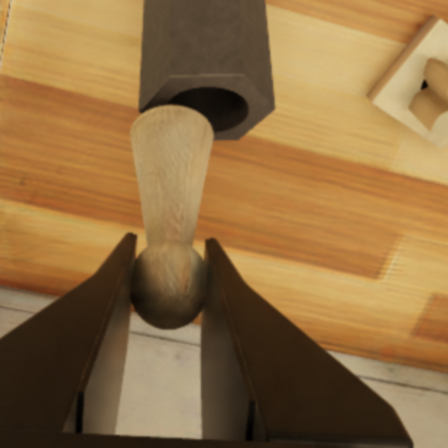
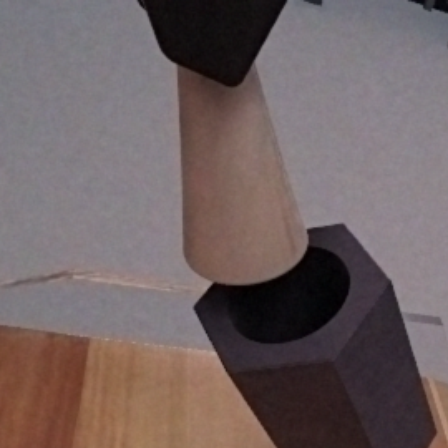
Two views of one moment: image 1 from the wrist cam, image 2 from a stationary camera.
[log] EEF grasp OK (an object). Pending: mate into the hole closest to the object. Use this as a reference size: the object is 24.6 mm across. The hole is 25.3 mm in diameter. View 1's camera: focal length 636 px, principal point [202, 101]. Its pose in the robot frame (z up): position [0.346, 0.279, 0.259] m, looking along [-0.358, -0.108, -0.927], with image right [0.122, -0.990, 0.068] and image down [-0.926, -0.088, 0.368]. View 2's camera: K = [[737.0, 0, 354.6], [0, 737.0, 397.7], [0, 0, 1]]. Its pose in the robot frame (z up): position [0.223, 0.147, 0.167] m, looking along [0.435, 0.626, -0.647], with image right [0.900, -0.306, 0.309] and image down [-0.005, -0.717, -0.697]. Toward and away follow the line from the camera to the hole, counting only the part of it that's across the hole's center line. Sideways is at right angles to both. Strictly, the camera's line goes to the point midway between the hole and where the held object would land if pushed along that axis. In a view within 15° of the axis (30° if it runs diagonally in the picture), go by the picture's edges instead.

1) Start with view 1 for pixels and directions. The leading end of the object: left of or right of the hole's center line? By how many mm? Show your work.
Leading end at [172, 134], hole at [206, 111]
Gap along the axis ≈ 6.4 mm
Pushed straight in, it lands at [172, 116]
Its miss has a component of 34.7 px left
Scale that way ≈ 3.31 px/mm
Offset = 34.7 / 3.31 = 10.5 mm
=> left, 10.5 mm
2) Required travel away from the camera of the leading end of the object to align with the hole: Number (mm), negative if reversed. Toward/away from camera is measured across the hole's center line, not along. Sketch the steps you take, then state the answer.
View 1: leading end at [172, 134], hole at [206, 111]
View 2: leading end at [246, 246], hole at [287, 292]
Let g be the gap along the axis, d the offset away from view 1's camera, and s the offset to the right in view 1
s ≈ -10.5 mm
In view 1 it looks 6.6 mm out along the axis: 0.84 g + 0.55 d + 0.02 s = 6.6
In view 2 it looks -3.5 mm across the axis (right is positive): -1.0 d + 0.08 s = -3.5
Solving: g = 6.4 mm, d = 2.7 mm
=> -2.7
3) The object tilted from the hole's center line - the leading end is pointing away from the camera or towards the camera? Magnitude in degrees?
away, 14°
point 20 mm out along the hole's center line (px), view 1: [208, 170]
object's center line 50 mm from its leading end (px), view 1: [169, 281]
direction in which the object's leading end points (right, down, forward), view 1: [-0.02, -0.67, 0.74]
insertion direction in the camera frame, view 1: [-0.01, -0.83, 0.56]
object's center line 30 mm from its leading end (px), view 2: [222, 101]
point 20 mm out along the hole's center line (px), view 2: [251, 216]
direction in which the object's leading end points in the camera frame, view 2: [0.02, 0.65, 0.76]
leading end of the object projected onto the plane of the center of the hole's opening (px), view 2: [257, 268]
